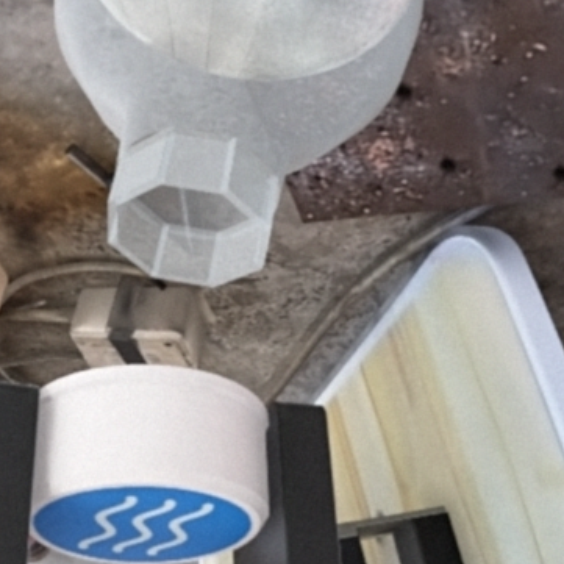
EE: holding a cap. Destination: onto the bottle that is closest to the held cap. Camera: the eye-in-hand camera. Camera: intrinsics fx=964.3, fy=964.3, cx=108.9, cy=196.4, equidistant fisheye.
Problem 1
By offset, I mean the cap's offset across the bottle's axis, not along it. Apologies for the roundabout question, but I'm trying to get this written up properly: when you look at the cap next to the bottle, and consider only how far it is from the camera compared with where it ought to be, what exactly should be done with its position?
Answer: Move it farther from the camera

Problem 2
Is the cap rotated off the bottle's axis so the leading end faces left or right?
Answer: left

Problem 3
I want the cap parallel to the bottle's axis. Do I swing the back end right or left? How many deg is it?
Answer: left, 11°
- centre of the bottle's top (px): (186, 235)
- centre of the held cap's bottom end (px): (144, 426)
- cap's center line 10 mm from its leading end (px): (143, 498)
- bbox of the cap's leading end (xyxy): [21, 364, 268, 476]
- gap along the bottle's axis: 34.3 mm
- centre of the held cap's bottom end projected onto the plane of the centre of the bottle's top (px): (188, 222)
